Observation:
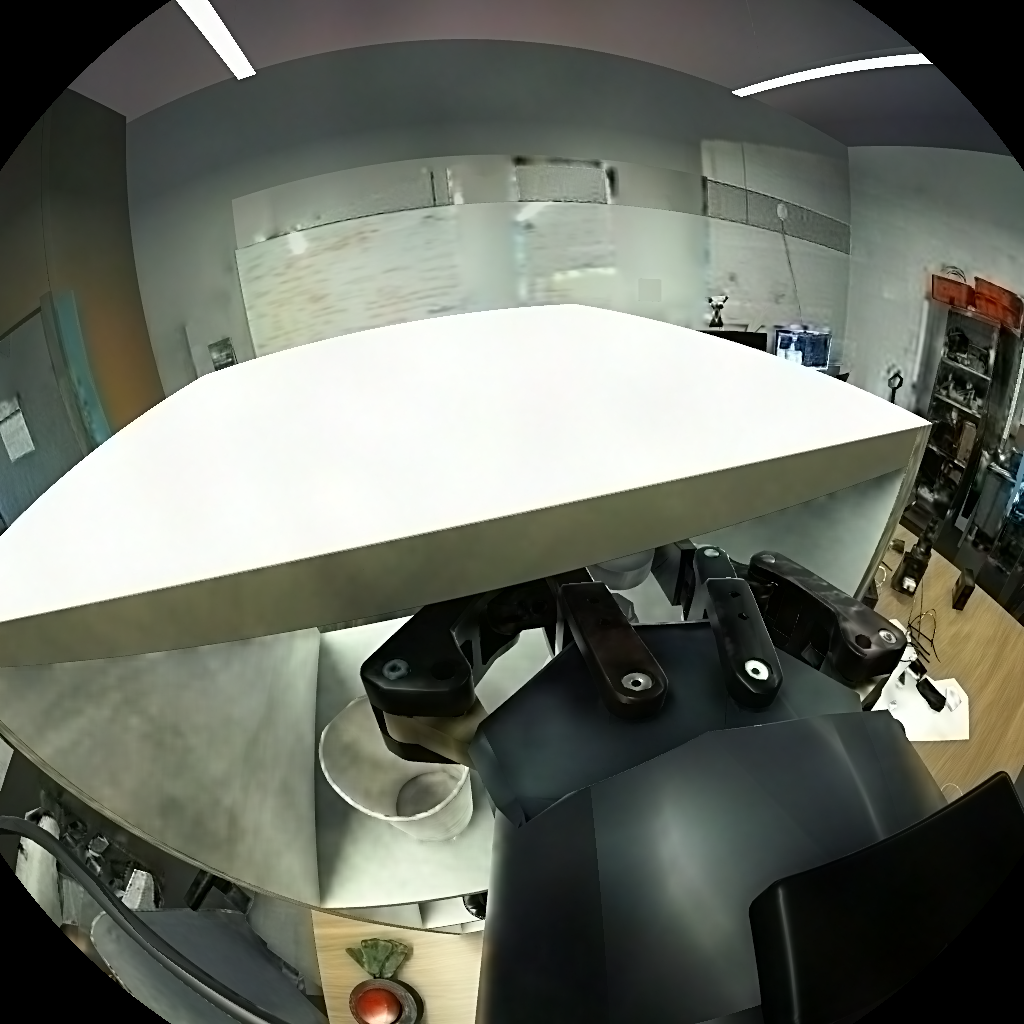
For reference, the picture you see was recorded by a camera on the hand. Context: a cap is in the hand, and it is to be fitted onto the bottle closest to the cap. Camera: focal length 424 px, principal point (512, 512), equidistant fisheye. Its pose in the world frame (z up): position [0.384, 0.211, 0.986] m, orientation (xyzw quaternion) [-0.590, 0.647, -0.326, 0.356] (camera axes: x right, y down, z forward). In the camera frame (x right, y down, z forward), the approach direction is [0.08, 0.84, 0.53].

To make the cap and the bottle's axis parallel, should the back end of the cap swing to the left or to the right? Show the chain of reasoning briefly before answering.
Leading end at (615, 562)
10 mm back along its center line: (618, 544)
If it were straight, that would be at (617, 541)
The difference has a component of 1.3 px to the right
At about 2.65 px/mm, that's 1.3 / 2.65 = 0.5 mm
Its back end leans asin(0.5 / 10) = 3° that way, so its leading end points to the left
So: left
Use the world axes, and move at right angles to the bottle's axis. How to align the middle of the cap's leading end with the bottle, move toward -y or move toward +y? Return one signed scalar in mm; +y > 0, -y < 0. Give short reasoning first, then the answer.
Move to the right ≈ -0.6 mm, along [-0.30, -0.95, 0.00]
Move further from the camera ≈ -4.5 mm, along [0.95, -0.30, 0.00]
y: -0.6 × -0.95 + -4.5 × -0.3 = 1.9 mm
So: 1.9
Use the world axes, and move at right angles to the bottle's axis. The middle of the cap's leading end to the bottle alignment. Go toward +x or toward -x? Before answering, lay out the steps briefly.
Move to the right ≈ -0.6 mm, along [-0.30, -0.95, 0.00]
Move further from the camera ≈ -4.5 mm, along [0.95, -0.30, 0.00]
x: -0.6 × -0.3 + -4.5 × 0.95 = -4.1 mm
So: -x
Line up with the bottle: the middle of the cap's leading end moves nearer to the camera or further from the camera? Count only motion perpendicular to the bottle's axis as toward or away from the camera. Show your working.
Leading end at (615, 562), bottle at (609, 610)
Gap along the axis ≈ 22.4 mm
Pushed straight on, it lands at (611, 603)
Its miss has a component of 7.5 px further from the camera
Scale that way ≈ 1.68 px/mm
Offset = 7.5 / 1.68 = 4.5 mm
So: nearer
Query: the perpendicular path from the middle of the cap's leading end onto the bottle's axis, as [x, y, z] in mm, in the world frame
[-4.1, 1.9, 0.0]
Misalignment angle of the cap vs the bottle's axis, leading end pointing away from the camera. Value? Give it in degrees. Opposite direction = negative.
10
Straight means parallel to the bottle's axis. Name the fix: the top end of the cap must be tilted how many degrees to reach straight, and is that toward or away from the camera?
10 degrees away from the camera
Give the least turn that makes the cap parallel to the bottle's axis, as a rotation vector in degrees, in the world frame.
[0, 10, 0]
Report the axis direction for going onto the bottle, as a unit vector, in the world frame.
[0.00, 0.00, -1.00]
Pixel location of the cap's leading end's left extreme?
(580, 558)
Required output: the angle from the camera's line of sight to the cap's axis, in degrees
41
